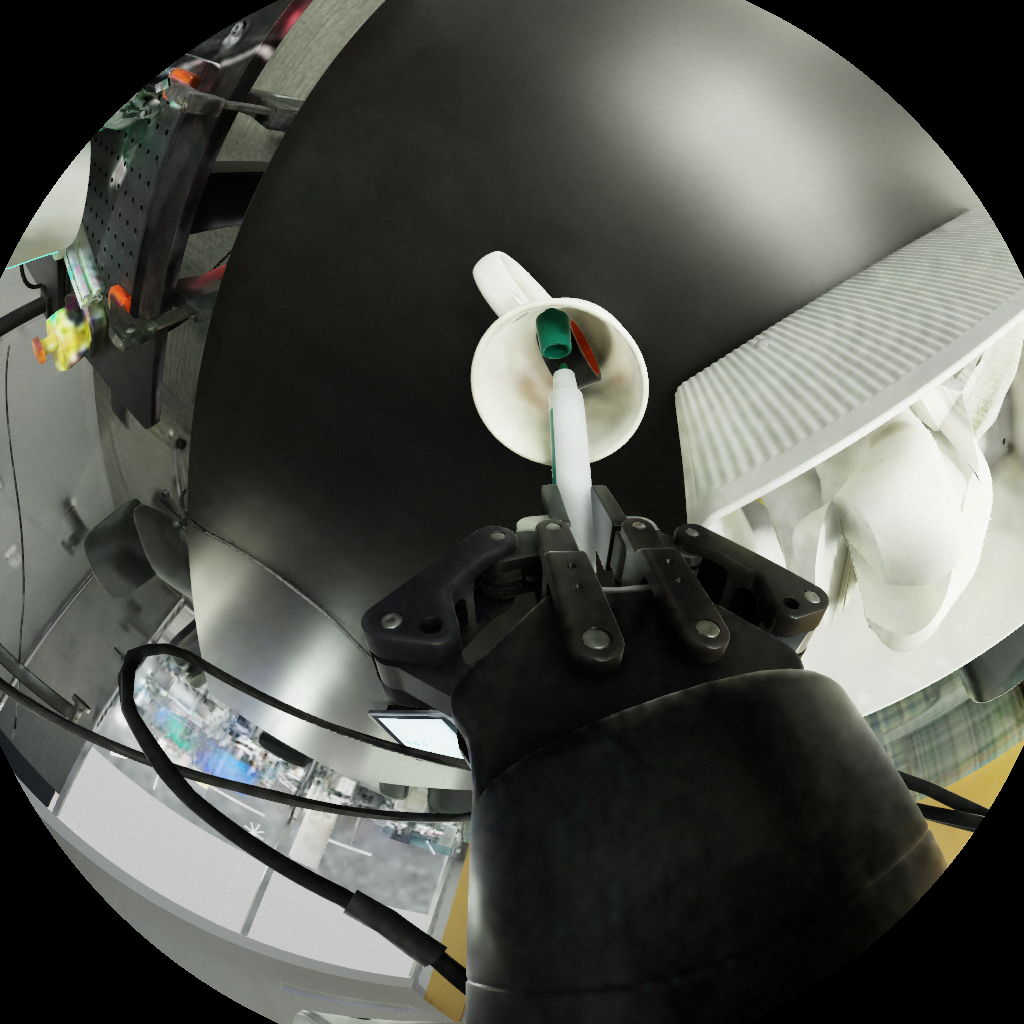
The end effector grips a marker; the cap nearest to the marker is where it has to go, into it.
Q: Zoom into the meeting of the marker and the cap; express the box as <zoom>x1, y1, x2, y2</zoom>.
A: <zoom>490, 300, 630, 440</zoom>
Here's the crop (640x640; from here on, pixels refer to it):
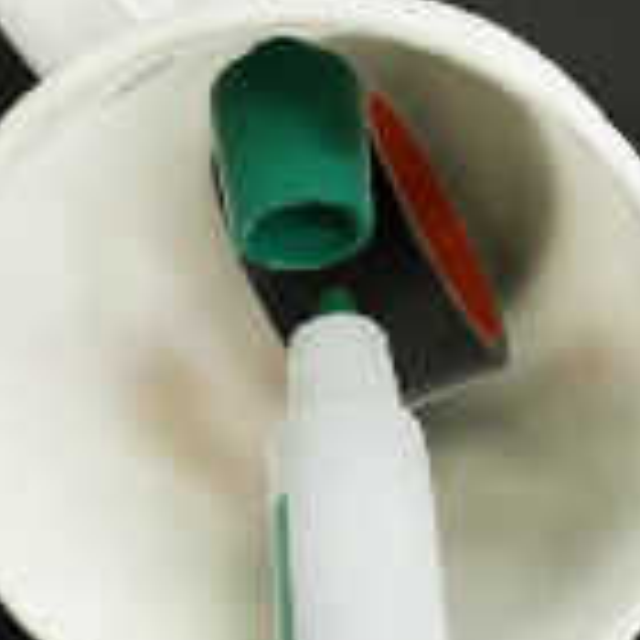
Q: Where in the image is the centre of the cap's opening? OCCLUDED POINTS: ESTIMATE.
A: (302, 235)
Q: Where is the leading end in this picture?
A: (334, 294)
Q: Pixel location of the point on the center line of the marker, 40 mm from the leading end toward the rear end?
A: (357, 583)
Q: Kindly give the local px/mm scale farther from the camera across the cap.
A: 4.6
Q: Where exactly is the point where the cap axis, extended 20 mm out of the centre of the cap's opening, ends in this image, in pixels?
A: (313, 379)
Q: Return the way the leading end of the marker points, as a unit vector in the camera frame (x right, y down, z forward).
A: [0.00, -0.95, 0.30]
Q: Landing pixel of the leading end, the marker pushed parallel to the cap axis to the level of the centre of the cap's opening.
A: (330, 248)
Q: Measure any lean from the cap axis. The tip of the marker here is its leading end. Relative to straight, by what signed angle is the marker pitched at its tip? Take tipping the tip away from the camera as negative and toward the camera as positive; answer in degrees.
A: -7°
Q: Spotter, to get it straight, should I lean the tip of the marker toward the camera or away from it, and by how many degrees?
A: Toward the camera, 7°
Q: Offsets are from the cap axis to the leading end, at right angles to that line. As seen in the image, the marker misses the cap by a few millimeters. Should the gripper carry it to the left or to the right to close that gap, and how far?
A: To the left, 3 mm
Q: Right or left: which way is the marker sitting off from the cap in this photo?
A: right
